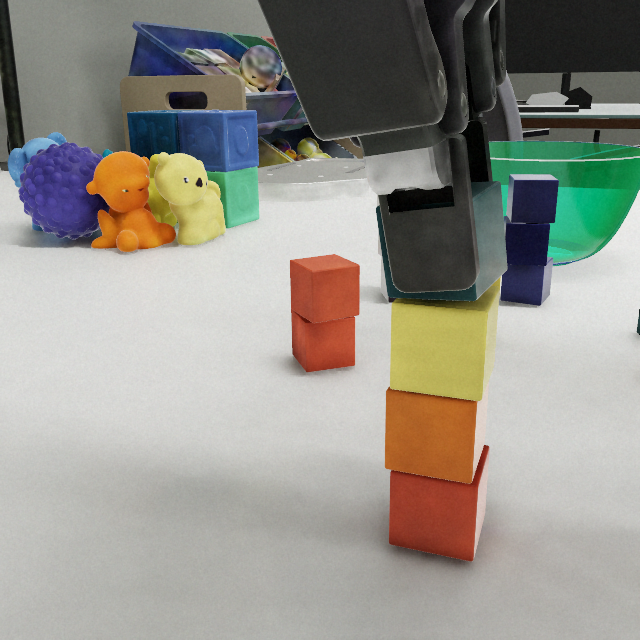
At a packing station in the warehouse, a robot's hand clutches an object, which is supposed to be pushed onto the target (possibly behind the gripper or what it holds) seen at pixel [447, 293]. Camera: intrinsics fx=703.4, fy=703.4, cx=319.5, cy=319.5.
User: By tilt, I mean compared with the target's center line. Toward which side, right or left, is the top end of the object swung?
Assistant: left
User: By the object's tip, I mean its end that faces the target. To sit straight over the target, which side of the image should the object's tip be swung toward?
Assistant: Left
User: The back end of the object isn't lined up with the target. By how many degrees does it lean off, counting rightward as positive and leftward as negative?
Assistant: -8°
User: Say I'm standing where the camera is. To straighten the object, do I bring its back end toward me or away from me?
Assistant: Away
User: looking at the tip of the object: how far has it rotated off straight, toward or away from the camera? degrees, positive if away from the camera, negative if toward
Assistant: +3°
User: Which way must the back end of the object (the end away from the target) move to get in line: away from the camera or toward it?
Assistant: Away from the camera
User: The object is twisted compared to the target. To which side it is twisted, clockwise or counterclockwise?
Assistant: Clockwise
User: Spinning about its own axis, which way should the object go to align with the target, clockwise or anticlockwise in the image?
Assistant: It should go anticlockwise.
